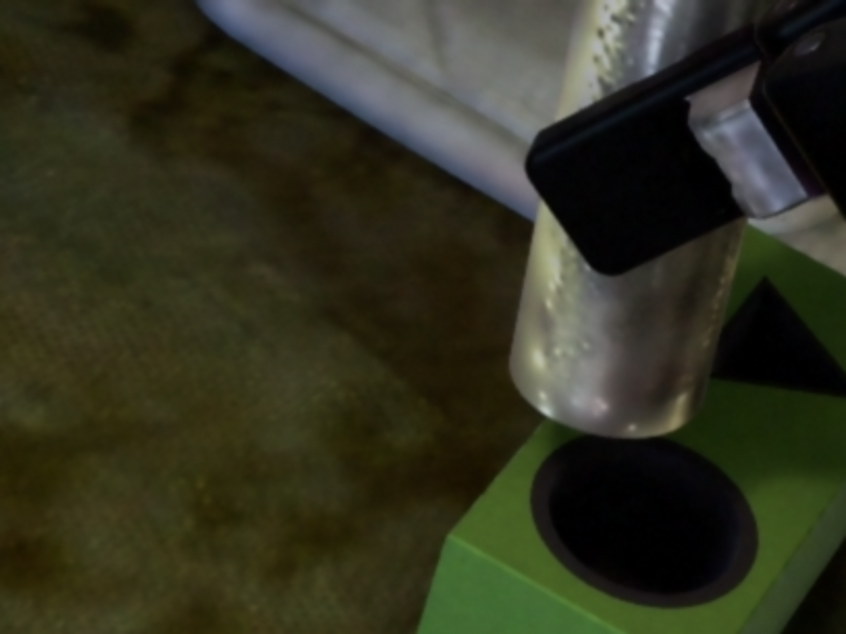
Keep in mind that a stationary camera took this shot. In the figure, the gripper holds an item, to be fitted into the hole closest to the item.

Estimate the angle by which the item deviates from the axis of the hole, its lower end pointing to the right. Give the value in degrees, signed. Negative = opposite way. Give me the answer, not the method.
6
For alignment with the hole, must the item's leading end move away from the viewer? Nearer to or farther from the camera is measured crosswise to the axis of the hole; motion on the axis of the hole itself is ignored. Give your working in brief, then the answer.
Lower end at (606, 381), hole at (645, 517)
Gap along the axis ≈ 23.0 mm
Pushed straight in, it lands at (570, 483)
Its miss has a component of 5.9 px away from the viewer
Scale that way ≈ 4.53 px/mm
Offset = 5.9 / 4.53 = 1.3 mm
=> No
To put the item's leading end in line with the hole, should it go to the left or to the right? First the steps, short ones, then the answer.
Lower end at (606, 381), hole at (645, 517)
Gap along the axis ≈ 23.0 mm
Pushed straight in, it lands at (570, 483)
Its miss has a component of 81.5 px to the left
Scale that way ≈ 6.41 px/mm
Offset = 81.5 / 6.41 = 12.7 mm
=> Right
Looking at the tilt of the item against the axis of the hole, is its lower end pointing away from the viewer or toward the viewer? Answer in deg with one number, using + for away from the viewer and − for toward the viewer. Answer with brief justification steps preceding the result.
If it were straight, the item would be seen about 47° from end-on
It's seen about 56° from end-on
Its back end leans 56 - 47 = 9° away from the viewer, so its lower end points toward the viewer
=> -9
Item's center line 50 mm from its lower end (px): (668, 88)
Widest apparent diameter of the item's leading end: 197 px
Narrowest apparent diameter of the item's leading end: 112 px
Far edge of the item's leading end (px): (627, 329)
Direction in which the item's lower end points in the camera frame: [-0.16, 0.76, 0.63]
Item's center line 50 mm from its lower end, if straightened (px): (695, 125)
